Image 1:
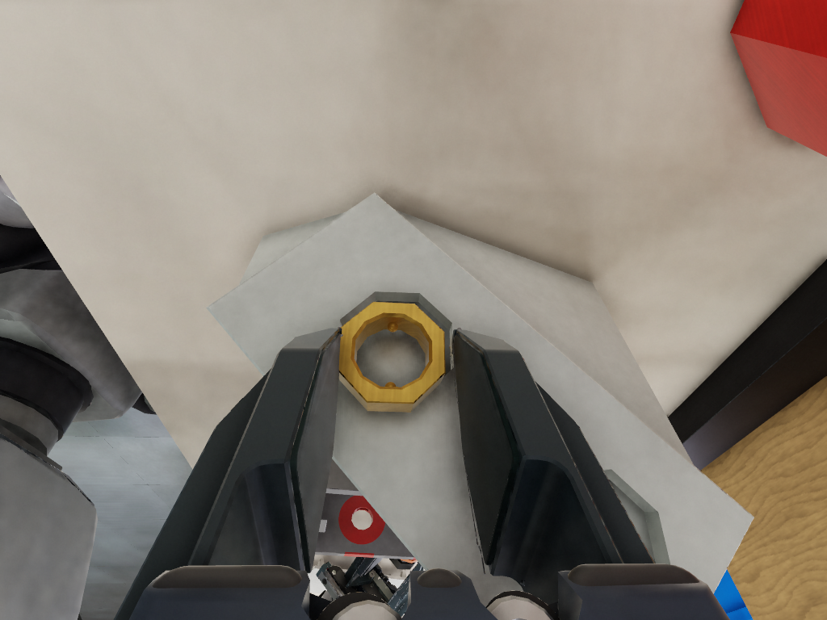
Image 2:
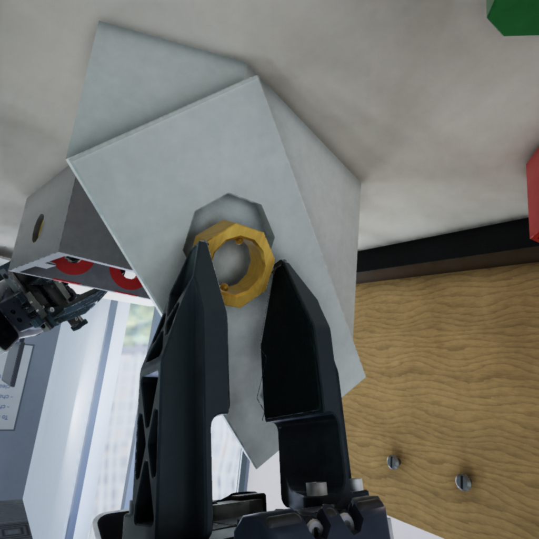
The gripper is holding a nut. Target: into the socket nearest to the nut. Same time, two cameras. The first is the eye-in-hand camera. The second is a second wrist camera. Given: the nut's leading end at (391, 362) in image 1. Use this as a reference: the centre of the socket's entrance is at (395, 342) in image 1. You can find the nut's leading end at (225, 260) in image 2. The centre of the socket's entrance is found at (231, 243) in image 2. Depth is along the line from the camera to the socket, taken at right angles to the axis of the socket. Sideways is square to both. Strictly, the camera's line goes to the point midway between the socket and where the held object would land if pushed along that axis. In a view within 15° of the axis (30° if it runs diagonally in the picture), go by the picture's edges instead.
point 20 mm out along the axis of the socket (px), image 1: (396, 312)
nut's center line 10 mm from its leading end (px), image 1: (392, 349)
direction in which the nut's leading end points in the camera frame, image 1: [-0.08, 0.45, 0.89]
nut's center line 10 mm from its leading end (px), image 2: (238, 267)
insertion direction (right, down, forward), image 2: [-0.49, -0.22, 0.84]
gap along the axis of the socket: 2 mm
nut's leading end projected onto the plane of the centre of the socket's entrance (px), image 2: (223, 259)
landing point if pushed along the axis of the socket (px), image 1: (391, 364)

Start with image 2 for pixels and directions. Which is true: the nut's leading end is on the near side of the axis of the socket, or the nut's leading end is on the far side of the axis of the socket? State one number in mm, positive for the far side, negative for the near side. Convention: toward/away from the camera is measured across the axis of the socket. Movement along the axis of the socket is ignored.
0

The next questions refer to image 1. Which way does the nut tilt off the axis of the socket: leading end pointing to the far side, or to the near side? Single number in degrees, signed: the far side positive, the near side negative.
0
